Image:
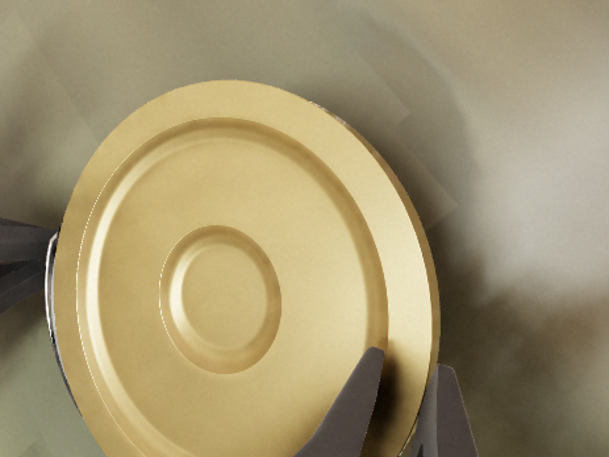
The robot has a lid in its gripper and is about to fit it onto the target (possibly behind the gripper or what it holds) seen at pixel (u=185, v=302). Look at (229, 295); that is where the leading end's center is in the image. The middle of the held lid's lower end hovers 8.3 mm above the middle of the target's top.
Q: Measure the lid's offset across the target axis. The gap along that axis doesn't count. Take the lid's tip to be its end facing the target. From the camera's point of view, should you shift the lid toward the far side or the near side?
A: The far side

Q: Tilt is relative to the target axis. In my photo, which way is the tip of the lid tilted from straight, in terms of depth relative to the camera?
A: Toward the camera

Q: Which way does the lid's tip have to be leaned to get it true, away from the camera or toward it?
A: Away

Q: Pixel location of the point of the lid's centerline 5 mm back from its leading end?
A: (218, 298)

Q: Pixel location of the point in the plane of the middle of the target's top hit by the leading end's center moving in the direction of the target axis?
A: (243, 291)
